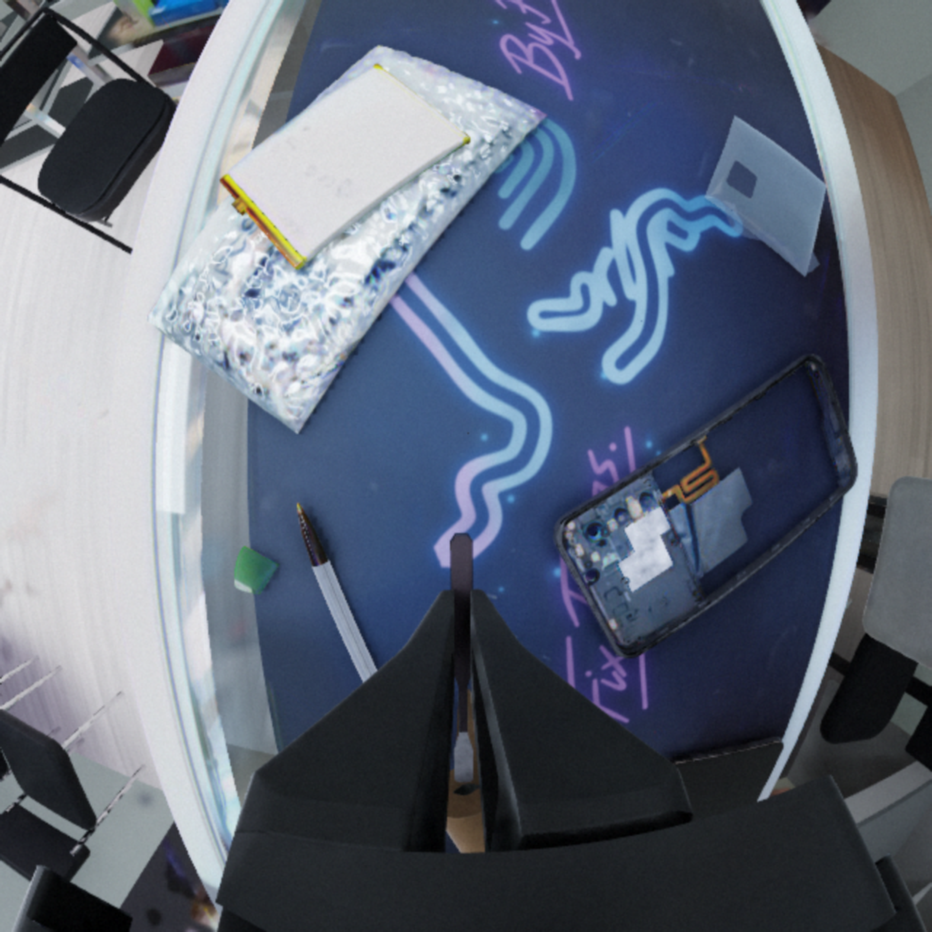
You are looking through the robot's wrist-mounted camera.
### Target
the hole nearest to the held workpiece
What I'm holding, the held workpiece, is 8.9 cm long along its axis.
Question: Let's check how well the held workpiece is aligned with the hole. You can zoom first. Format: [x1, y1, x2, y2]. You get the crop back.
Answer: [390, 710, 540, 860]
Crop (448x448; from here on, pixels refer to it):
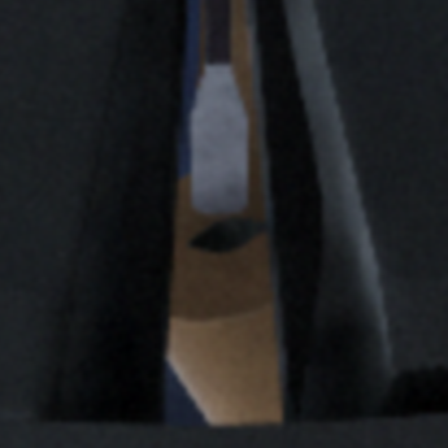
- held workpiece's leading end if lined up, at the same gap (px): (222, 225)
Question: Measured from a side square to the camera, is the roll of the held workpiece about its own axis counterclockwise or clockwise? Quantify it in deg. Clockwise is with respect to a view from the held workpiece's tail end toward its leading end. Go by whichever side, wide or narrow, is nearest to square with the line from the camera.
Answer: Can't tell exactly from this view: somewhere between 17° clockwise and 11° counterclockwise. A closer look or another angle would help.
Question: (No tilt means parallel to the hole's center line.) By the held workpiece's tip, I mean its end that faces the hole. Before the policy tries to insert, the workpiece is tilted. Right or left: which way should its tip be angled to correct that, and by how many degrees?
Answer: Right, 16 degrees
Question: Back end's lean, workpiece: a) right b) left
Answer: a
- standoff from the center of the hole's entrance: 2 mm
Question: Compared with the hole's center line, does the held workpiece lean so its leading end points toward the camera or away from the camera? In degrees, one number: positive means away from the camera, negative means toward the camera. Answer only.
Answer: 10
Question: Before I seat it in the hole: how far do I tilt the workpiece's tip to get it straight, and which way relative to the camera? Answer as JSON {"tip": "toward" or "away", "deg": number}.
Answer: {"tip": "toward", "deg": 10}
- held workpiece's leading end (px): (220, 213)
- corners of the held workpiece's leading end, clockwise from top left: (193, 212), (246, 211), (247, 213), (193, 214)
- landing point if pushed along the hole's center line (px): (225, 222)
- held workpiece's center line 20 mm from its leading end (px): (218, 94)
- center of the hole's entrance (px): (227, 234)
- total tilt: 19°
